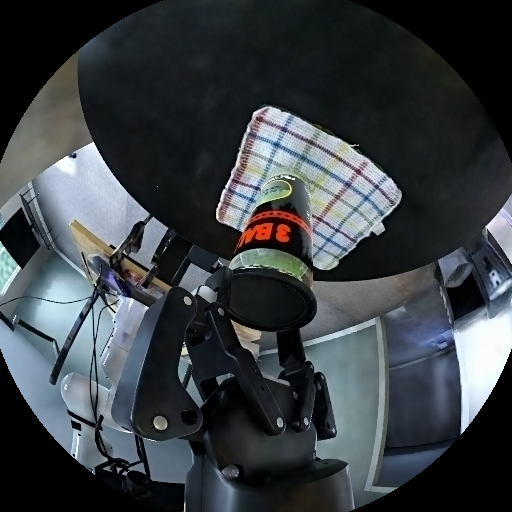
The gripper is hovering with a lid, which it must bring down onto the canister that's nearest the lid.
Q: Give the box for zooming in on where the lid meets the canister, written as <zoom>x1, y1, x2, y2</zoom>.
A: <zoom>160, 230, 350, 420</zoom>
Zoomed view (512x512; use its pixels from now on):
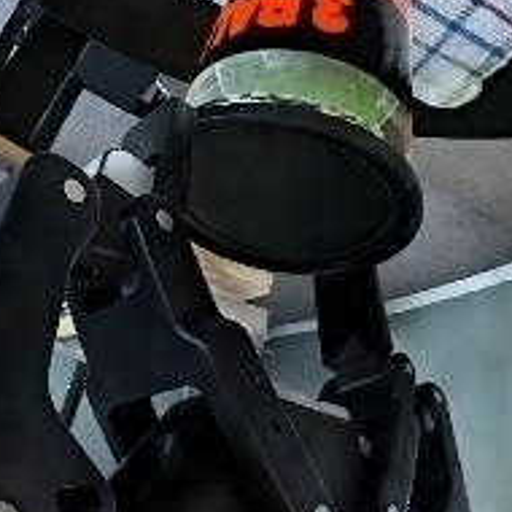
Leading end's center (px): (281, 198)
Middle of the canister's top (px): (285, 185)
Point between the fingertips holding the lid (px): (267, 180)
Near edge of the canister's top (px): (301, 105)
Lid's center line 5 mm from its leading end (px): (278, 213)
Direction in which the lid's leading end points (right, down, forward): [0.20, -0.66, 0.72]
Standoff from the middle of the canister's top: 4.8 mm
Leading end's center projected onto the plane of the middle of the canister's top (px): (284, 184)
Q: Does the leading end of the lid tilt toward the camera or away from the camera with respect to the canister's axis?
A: Away
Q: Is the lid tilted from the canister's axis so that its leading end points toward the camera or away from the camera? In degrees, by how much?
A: Away, 3.8°
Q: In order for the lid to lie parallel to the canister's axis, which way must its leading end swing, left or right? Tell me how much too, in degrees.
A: Right, 0.4°
